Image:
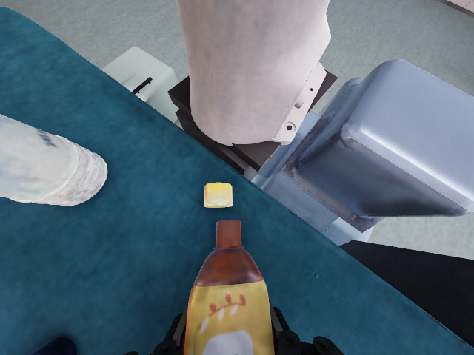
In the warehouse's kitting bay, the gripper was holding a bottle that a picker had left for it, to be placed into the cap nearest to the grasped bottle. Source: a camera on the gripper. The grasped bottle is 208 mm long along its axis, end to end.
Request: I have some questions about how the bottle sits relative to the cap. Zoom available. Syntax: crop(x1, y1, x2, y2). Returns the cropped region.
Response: crop(120, 130, 300, 310)
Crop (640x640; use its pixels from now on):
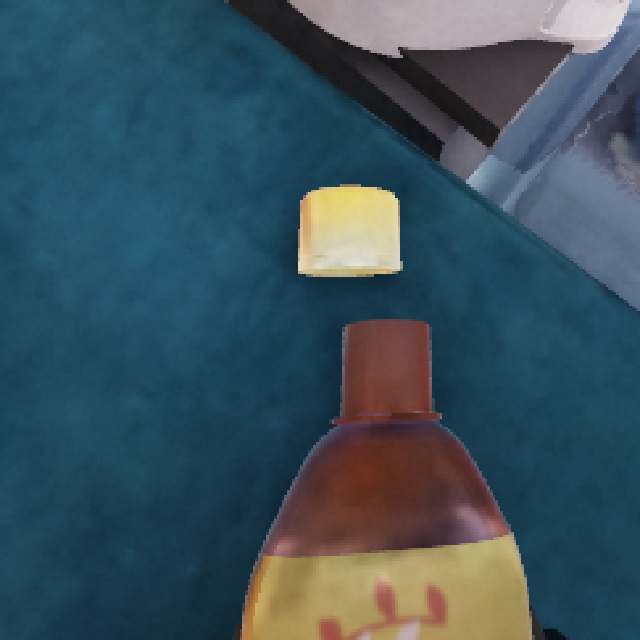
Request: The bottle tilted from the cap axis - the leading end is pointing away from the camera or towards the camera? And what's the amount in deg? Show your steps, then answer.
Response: If it were straight, the bottle would be seen about 91° from end-on
It's seen about 80° from end-on
Its tail end leans 91 - 80 = 11° towards the camera, so its leading end points away from the camera
Answer: 11 degrees away
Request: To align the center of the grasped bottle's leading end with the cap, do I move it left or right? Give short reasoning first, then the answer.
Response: Leading end at (387, 327), cap at (350, 271)
Gap along the axis ≈ 16.6 mm
Pushed straight in, it lands at (385, 269)
Its miss has a component of 35.8 px right
Scale that way ≈ 3.33 px/mm
Offset = 35.8 / 3.33 = 10.8 mm
Answer: left
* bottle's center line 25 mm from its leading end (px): (388, 422)
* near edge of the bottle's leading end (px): (388, 318)
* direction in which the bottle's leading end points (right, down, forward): [-0.04, -0.89, 0.45]
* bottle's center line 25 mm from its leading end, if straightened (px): (388, 420)
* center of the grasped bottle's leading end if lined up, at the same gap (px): (350, 328)
